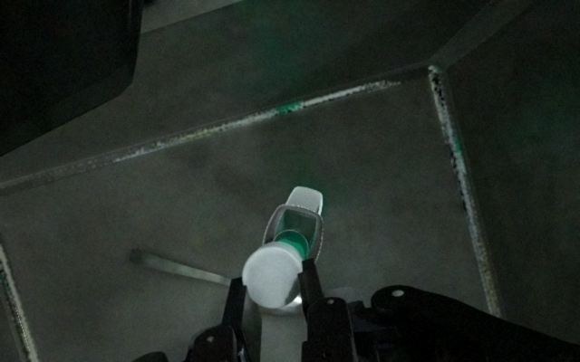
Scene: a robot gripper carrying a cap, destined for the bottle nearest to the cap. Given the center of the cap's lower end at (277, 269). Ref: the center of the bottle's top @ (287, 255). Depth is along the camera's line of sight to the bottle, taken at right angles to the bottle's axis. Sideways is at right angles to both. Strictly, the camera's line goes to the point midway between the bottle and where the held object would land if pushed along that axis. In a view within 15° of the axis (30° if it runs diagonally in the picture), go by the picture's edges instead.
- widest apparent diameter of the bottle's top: 38 px
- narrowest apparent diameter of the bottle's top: 37 px
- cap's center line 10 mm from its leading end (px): (274, 273)
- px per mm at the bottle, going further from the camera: 1.8
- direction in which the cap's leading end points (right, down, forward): [0.08, 0.04, 1.00]
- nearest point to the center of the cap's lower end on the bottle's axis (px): (275, 286)
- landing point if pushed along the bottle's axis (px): (288, 242)
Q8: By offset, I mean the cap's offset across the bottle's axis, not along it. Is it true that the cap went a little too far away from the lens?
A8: No
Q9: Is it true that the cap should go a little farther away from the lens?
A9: Yes
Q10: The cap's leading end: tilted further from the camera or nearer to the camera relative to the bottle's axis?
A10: further
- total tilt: 8 degrees
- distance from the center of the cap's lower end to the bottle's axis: 7.3 mm
